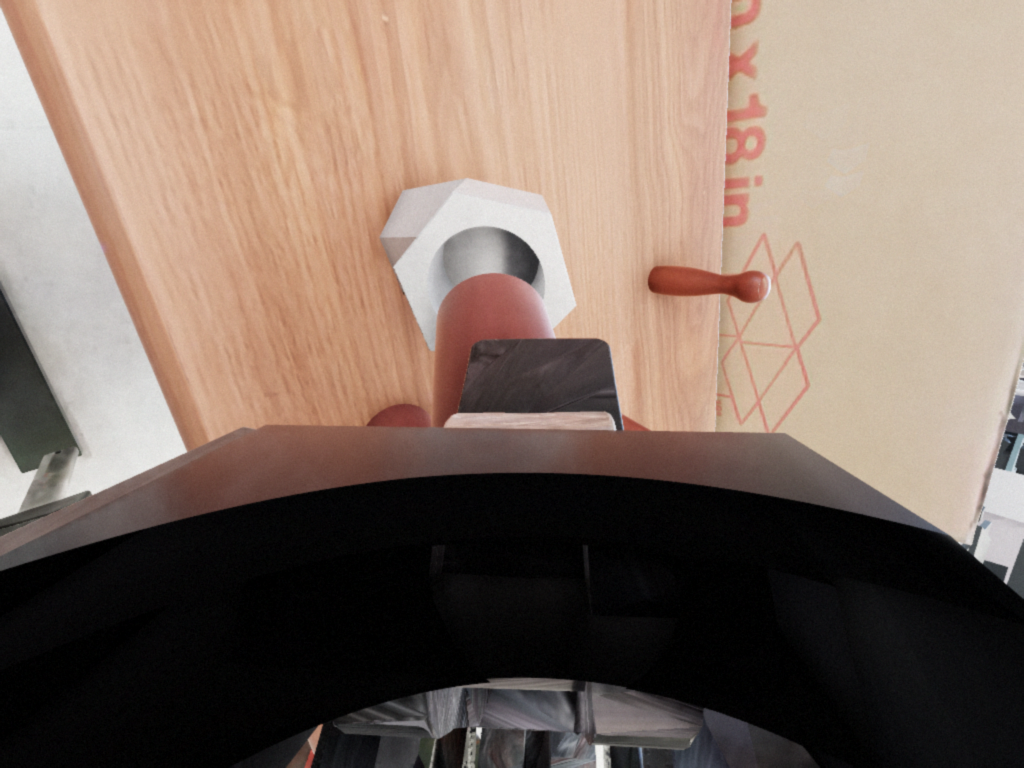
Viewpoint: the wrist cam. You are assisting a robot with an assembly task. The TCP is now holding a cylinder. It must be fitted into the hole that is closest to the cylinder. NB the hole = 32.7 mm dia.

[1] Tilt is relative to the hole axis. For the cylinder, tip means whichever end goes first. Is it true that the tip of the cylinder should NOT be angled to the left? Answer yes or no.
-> yes

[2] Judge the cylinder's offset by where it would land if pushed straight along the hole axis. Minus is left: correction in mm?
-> -2.9 mm

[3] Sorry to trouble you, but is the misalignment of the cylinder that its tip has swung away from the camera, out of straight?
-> No

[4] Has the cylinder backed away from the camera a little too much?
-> Yes

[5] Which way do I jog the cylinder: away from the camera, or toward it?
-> toward

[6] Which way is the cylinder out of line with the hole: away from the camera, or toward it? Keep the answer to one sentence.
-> It is out of line away from the camera.
